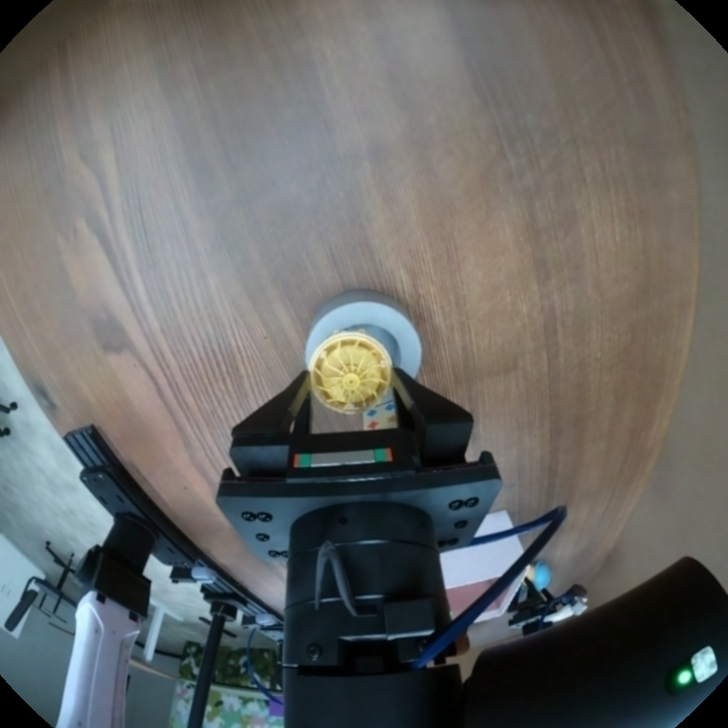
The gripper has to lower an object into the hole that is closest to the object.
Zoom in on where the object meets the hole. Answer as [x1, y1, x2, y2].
[240, 280, 430, 470]
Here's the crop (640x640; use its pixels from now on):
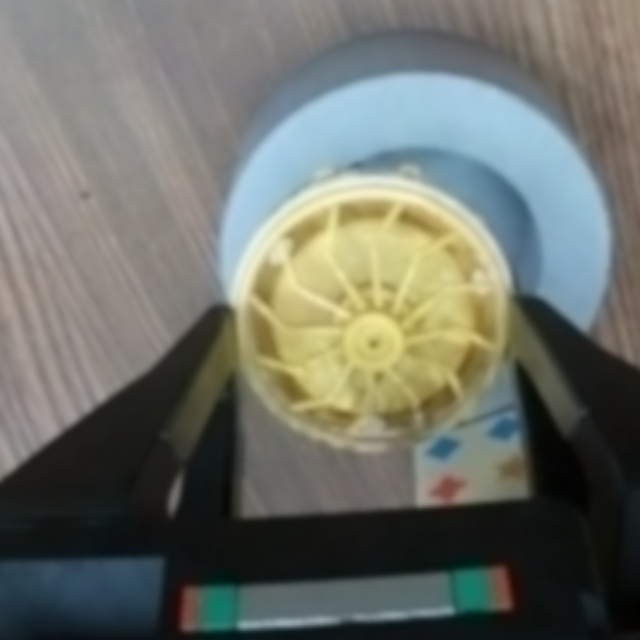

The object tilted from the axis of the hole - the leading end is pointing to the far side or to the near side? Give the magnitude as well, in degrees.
Far side, 12.2°

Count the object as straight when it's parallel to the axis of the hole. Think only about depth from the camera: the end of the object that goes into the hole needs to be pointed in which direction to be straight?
Toward the camera

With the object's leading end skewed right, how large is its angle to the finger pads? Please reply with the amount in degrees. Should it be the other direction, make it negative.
-0.1

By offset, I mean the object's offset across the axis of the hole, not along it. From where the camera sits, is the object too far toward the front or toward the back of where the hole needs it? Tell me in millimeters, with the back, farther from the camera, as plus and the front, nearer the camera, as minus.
-1.2 mm

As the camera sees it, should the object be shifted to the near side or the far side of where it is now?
the far side

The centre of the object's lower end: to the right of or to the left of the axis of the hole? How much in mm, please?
Left, 9.2 mm

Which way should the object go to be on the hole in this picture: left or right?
right

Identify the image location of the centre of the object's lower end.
[372, 284]

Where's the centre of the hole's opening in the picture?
[417, 266]

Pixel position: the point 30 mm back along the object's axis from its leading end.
[373, 331]

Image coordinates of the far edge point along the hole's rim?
[423, 374]

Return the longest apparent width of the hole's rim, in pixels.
253 px

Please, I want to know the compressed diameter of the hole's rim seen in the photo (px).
226 px

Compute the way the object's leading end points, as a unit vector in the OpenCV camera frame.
[-0.05, -0.26, 0.96]

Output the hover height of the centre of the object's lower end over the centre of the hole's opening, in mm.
9.0 mm

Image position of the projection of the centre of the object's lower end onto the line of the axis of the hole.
[419, 286]

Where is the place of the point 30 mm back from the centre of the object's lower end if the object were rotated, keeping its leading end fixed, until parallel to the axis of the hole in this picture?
[375, 364]
